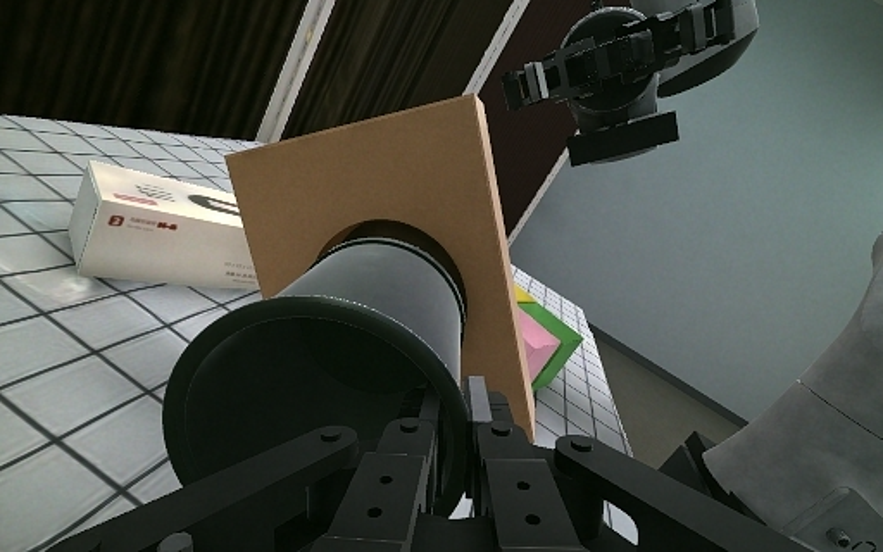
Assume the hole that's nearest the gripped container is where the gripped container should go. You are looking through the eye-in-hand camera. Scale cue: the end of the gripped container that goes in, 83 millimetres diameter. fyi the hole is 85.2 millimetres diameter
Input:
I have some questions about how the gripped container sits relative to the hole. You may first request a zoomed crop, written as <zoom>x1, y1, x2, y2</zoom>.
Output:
<zoom>220, 80, 610, 470</zoom>
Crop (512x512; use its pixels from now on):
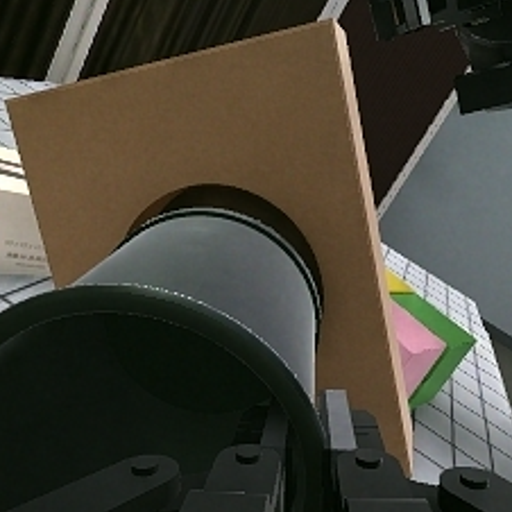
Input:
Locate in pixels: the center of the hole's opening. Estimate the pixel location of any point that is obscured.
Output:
(215, 293)
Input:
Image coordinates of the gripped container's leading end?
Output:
(208, 317)
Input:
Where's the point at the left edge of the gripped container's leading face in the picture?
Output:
(99, 316)
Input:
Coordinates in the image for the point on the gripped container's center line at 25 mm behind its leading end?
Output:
(194, 346)
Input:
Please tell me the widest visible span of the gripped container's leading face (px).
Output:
224
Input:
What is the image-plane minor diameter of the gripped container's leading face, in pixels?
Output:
204
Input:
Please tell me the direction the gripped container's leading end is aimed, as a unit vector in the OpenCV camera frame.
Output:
[0.05, -0.28, 0.96]
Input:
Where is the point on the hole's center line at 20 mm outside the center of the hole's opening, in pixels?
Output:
(197, 308)
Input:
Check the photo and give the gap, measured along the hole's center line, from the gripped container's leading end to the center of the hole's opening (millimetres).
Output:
12.4
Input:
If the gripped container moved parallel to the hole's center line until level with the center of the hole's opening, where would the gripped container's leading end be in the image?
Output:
(219, 307)
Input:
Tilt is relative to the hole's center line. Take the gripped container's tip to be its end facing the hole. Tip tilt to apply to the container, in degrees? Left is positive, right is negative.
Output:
-9°
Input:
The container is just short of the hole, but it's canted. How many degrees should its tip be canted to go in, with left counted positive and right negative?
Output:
-9°
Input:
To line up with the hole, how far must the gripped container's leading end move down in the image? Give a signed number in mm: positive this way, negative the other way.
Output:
-5.5
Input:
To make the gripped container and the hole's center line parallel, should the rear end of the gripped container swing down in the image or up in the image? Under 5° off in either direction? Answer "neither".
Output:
neither
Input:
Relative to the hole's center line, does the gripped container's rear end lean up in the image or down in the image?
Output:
down
